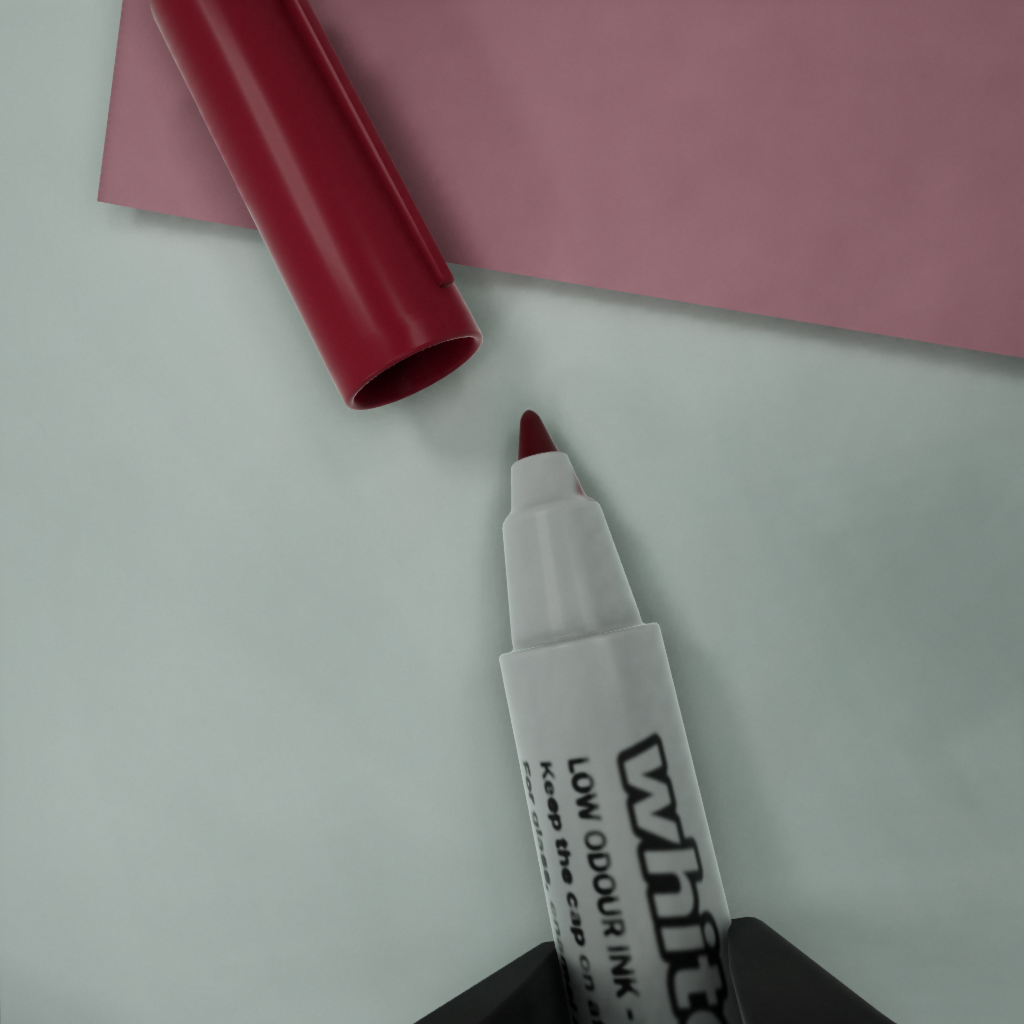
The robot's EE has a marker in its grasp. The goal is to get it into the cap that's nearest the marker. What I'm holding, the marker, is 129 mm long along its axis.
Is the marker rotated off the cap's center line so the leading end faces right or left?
Right
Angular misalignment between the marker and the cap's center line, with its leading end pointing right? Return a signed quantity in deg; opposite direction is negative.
15
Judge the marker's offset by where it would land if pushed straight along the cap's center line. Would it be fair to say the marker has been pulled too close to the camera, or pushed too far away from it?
pushed
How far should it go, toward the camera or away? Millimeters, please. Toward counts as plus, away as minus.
+4.6 mm
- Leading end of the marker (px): [527, 407]
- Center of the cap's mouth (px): [416, 374]
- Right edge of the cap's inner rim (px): [476, 342]
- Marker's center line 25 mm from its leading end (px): [577, 638]
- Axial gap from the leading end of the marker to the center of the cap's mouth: 7.7 mm
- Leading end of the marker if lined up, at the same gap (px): [451, 441]
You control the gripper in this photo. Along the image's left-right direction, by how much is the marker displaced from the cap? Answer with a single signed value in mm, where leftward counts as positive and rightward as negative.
-8.7 mm
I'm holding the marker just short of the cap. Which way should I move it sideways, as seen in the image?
Left.
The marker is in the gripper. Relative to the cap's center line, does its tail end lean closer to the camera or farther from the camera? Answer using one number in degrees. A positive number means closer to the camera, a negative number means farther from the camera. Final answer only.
12
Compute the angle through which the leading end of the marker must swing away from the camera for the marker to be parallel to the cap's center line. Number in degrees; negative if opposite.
-12
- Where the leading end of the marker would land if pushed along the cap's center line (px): [494, 344]
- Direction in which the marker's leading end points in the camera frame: [-0.20, -0.96, 0.20]
